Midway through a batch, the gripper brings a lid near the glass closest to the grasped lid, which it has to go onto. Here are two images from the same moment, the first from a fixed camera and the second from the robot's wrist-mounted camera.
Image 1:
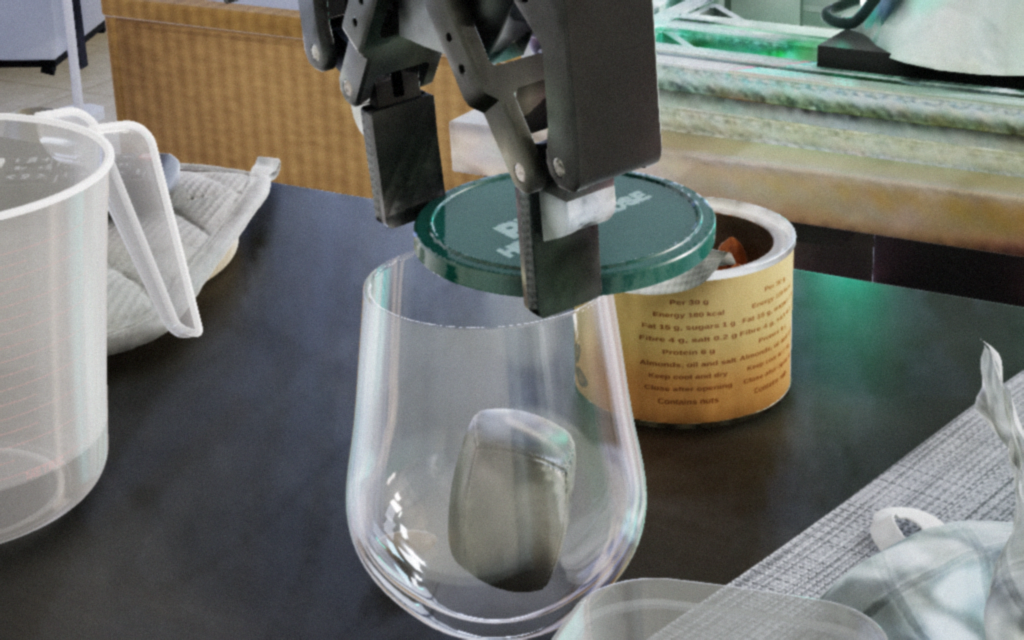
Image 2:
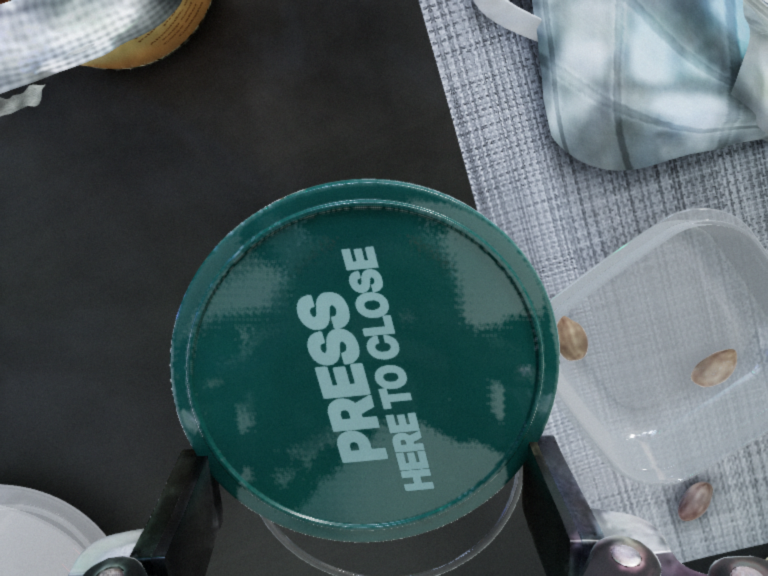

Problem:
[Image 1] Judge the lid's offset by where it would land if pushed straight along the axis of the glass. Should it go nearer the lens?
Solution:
Yes
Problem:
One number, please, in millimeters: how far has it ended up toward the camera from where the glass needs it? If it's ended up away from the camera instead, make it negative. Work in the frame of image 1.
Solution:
-18.4 mm
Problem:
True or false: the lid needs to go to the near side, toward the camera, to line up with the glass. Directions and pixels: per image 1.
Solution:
True
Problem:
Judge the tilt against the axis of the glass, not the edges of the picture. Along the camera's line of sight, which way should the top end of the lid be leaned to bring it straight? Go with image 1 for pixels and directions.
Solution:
Away from the camera
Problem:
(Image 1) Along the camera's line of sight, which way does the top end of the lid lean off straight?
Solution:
Toward the camera
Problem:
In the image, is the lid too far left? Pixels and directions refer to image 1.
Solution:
No
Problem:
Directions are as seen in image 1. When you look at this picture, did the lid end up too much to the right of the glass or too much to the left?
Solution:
right
